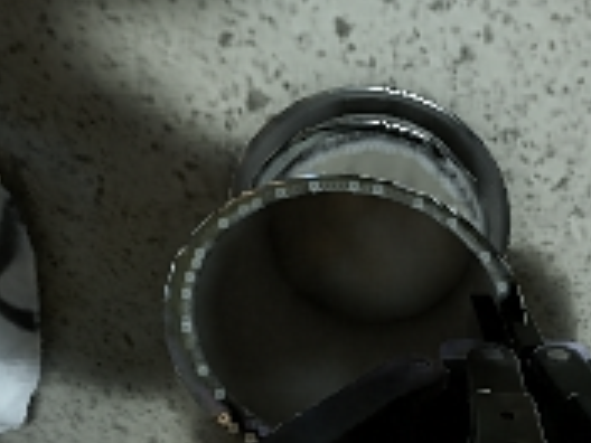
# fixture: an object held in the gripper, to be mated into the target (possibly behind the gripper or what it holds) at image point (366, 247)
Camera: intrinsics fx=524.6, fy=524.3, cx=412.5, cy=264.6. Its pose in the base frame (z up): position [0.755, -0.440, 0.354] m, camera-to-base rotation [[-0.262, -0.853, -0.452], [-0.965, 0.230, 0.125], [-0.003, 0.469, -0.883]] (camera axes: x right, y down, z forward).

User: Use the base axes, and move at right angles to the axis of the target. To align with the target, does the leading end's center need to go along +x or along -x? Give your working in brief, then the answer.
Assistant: Move right ≈ -1.3 mm, along [-0.45, -0.89, 0.00]
Move farther from the camera ≈ 8.9 mm, along [-0.89, 0.45, 0.00]
x: -1.3 × -0.45 + 8.9 × -0.89 = -7.3 mm
Final answer: -x
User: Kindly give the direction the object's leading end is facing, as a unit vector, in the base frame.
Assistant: [-0.02, -0.01, -1.00]
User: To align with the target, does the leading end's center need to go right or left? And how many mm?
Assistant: Left, 1.3 mm
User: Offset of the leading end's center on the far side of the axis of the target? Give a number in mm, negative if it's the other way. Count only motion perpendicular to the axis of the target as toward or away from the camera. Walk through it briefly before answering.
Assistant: Leading end at (371,235), target at (366,247)
Gap along the axis ≈ 6.3 mm
Pushed straight in, it lands at (372,229)
Its miss has a component of 18.3 px closer to the camera
Scale that way ≈ 2.05 px/mm
Offset = 18.3 / 2.05 = 8.9 mm
Final answer: -8.9
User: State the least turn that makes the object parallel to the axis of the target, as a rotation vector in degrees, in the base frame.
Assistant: [1, -1, 0]
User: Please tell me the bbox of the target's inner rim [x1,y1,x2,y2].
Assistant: [245, 126, 486, 344]
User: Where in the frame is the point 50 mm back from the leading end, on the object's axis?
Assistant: (357,295)
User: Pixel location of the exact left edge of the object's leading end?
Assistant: (267,215)
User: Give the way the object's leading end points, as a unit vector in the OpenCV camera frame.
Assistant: [0.02, -0.46, 0.89]
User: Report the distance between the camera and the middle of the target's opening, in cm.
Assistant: 23.4 cm
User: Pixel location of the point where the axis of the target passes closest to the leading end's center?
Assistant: (365,253)
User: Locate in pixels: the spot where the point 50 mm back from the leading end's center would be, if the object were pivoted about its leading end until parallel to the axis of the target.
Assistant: (360,297)
